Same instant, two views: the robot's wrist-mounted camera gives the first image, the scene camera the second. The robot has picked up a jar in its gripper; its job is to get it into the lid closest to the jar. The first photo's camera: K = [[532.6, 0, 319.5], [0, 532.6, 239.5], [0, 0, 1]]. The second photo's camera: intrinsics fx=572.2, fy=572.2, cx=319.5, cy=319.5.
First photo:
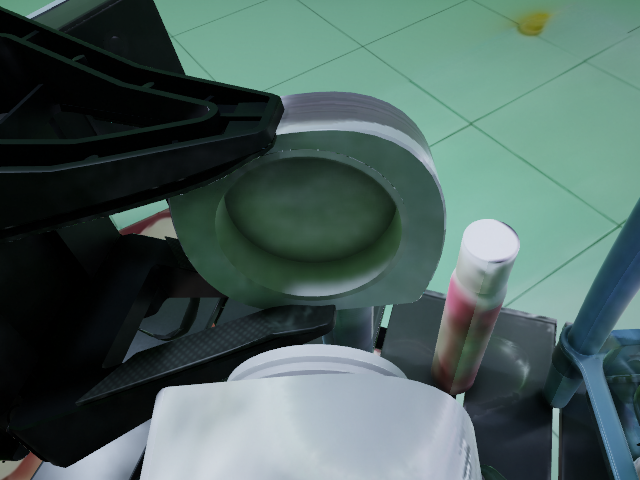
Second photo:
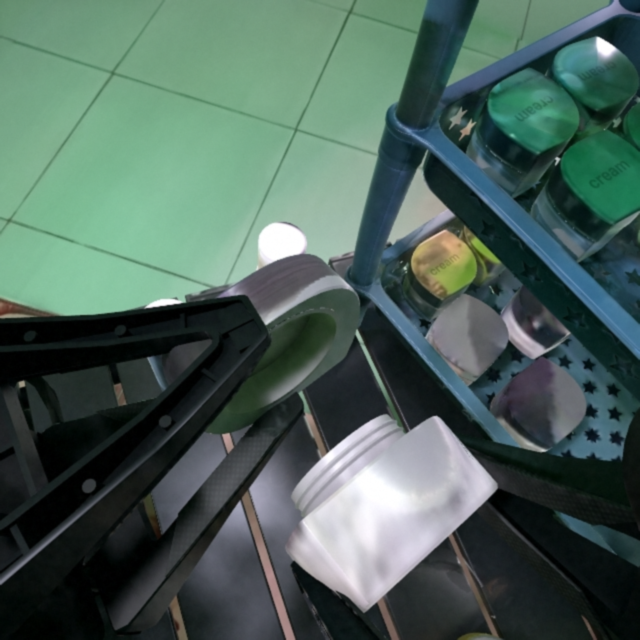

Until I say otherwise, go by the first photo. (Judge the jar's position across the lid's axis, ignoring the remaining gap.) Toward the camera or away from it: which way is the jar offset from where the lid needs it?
Away

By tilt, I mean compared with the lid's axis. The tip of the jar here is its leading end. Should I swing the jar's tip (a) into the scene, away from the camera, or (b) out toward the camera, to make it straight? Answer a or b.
a

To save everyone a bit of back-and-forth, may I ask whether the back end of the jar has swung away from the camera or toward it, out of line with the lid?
Away

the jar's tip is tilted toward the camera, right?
yes

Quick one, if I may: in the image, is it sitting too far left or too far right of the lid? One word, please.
right
